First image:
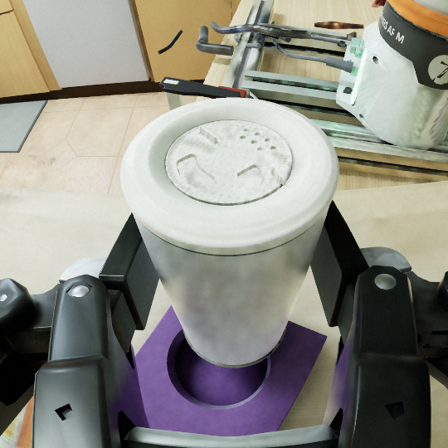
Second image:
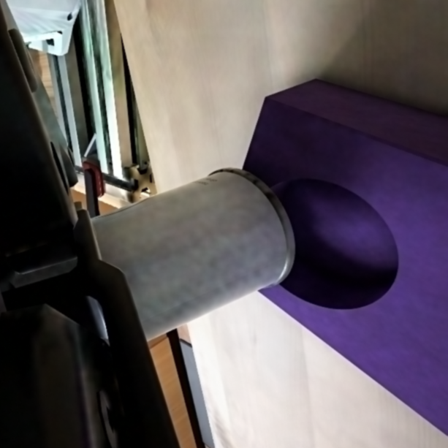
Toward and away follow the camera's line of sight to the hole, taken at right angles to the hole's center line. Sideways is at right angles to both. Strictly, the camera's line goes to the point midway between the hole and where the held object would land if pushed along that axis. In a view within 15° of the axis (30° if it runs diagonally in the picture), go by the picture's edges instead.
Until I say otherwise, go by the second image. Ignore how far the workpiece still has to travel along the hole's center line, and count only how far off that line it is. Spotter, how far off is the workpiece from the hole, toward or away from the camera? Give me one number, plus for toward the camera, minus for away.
-13.4 mm

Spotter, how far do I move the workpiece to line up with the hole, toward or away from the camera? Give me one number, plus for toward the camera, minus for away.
+13.4 mm

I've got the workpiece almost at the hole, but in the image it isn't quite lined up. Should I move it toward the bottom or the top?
bottom

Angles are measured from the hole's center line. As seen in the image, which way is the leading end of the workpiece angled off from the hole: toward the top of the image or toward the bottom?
bottom

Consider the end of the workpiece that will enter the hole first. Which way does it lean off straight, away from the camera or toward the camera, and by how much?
Toward the camera, 8°

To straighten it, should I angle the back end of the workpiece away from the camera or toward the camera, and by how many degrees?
Toward the camera, 8 degrees
